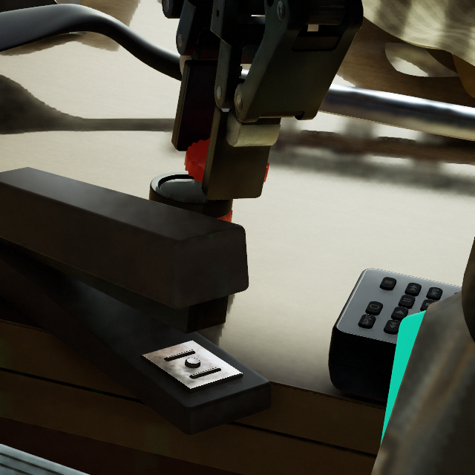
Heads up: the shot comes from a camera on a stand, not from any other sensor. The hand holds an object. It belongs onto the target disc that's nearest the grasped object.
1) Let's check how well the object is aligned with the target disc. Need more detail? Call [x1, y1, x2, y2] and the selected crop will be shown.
[110, 80, 340, 310]
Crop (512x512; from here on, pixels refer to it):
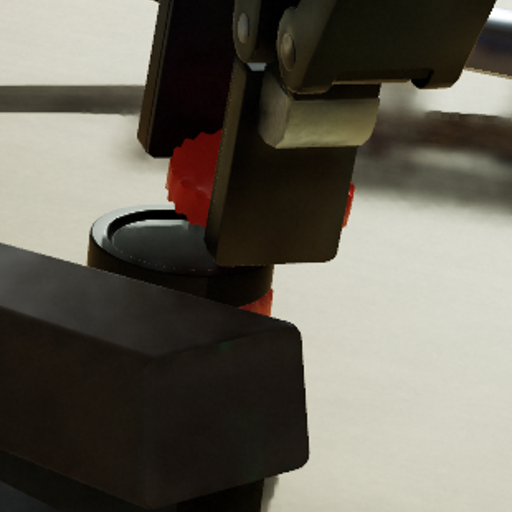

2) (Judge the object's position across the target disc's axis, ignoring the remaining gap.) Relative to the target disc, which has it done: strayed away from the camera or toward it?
away

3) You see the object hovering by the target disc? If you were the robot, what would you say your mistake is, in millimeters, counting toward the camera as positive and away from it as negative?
-5 mm

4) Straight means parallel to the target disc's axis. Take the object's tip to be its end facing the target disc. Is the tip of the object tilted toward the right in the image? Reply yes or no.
no

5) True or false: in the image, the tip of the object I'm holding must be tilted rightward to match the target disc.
True

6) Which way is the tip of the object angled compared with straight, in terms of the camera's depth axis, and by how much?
Away from the camera, 6.2°
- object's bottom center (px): (257, 204)
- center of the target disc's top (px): (183, 239)
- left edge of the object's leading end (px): (164, 189)
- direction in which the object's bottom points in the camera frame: [-0.15, 0.85, 0.50]
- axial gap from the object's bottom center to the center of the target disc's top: 6 mm
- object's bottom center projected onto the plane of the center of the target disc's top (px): (253, 235)
